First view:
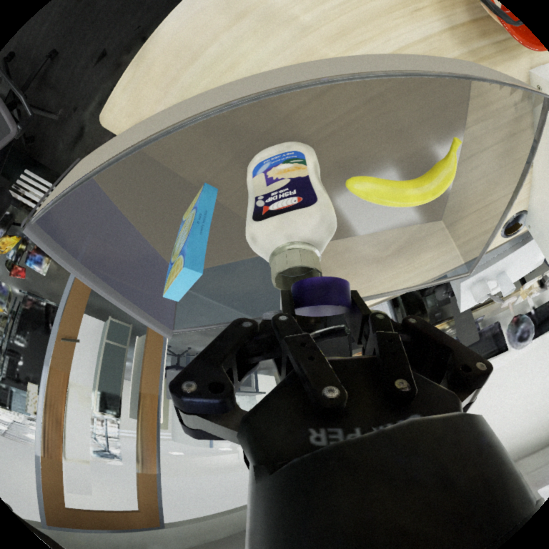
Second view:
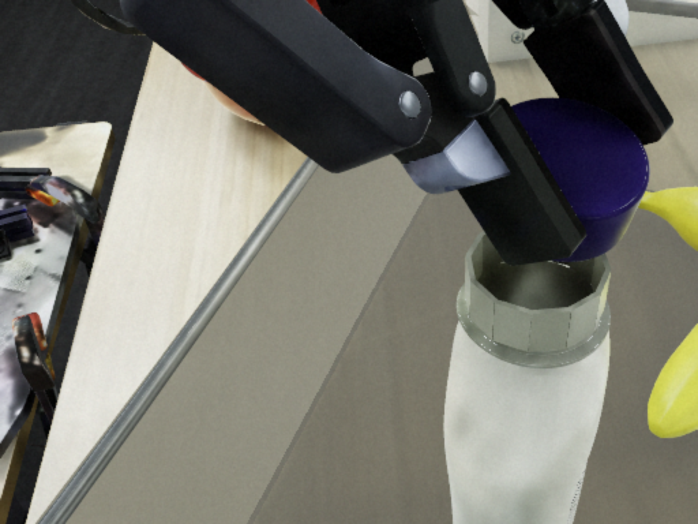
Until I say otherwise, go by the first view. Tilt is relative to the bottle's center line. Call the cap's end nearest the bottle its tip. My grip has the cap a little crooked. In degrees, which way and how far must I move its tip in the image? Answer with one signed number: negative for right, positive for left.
6.4°
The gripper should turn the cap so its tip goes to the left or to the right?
So the tip goes to the left.
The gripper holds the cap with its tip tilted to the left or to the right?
The tip is tilted to the right.
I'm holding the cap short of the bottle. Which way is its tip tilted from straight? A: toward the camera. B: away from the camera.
A
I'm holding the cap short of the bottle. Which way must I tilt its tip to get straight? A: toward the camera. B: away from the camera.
B
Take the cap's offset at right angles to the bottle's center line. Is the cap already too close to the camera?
Yes
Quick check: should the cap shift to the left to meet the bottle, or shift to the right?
It should shift to the left.
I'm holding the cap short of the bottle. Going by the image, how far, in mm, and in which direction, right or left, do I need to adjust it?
14.9 mm, left
